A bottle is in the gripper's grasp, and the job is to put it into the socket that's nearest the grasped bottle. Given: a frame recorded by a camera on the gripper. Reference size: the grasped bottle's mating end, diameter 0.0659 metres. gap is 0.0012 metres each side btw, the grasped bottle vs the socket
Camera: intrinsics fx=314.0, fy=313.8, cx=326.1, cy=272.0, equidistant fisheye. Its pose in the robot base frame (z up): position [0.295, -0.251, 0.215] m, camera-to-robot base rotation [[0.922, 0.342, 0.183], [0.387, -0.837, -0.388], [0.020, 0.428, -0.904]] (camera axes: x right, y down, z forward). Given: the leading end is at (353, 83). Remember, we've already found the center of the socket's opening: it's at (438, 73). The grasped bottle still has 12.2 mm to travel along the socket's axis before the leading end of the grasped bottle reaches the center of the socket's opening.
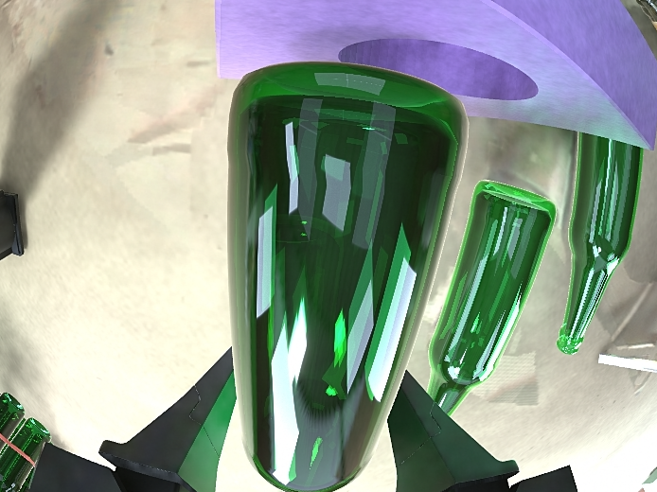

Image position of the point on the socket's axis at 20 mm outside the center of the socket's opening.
(430, 127)
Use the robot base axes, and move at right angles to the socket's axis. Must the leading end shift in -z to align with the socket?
Yes
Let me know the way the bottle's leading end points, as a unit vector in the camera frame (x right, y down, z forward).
[0.11, -0.90, -0.43]
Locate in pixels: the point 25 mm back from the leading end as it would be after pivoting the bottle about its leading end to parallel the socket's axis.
(343, 168)
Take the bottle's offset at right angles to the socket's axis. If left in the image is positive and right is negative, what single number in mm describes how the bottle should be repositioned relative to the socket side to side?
-25.2 mm
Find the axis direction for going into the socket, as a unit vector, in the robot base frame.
[-0.28, 0.96, 0.00]
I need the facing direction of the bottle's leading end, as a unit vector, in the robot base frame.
[-0.28, 0.96, 0.00]
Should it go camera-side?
No.
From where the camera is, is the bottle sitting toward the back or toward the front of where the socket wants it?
front
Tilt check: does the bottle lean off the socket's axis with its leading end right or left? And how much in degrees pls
0 deg
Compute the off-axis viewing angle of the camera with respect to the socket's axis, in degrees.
76
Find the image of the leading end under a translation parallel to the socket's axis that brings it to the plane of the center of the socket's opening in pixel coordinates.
(358, 44)
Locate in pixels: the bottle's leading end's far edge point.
(363, 97)
